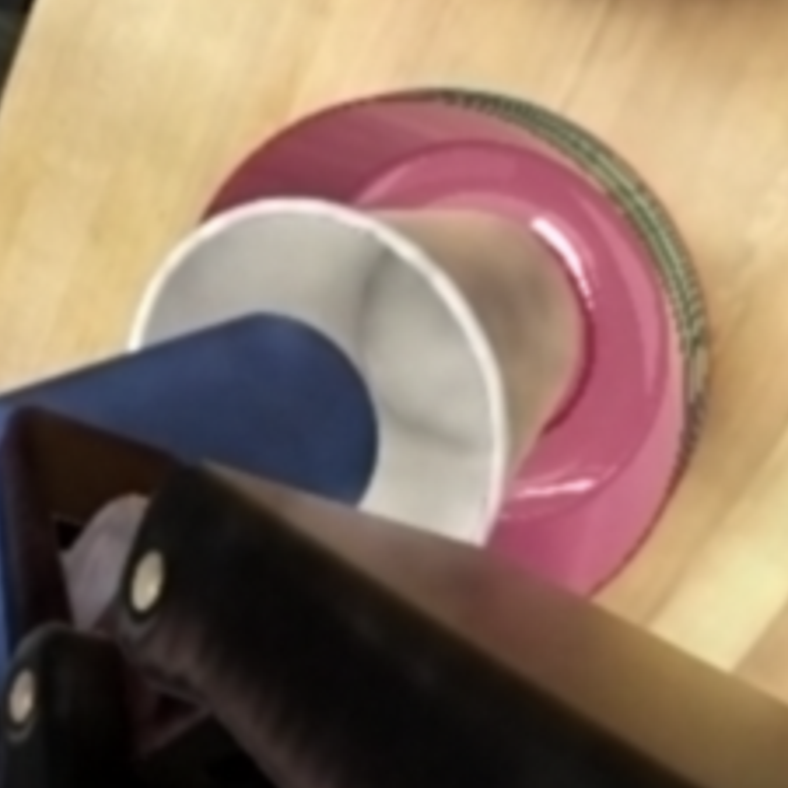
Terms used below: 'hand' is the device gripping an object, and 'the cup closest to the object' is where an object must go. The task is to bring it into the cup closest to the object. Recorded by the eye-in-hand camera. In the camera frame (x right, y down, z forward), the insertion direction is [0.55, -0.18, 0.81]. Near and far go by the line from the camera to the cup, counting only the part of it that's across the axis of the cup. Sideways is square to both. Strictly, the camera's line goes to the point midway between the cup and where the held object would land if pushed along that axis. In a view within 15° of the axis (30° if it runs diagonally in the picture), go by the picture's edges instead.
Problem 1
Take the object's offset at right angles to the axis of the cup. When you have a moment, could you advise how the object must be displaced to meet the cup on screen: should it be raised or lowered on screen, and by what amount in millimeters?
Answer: Lowered, 2.5 mm
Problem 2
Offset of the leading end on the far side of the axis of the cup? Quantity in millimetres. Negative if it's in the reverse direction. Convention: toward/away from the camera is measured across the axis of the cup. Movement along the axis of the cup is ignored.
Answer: -2.2
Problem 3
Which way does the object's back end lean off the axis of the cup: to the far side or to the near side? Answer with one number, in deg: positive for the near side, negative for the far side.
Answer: 8
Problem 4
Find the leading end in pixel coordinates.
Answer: [268, 429]
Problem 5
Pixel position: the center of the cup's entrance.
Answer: [299, 428]
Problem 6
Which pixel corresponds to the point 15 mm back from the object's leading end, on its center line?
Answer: [231, 449]
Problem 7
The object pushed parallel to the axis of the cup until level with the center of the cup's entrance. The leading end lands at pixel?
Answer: [301, 411]
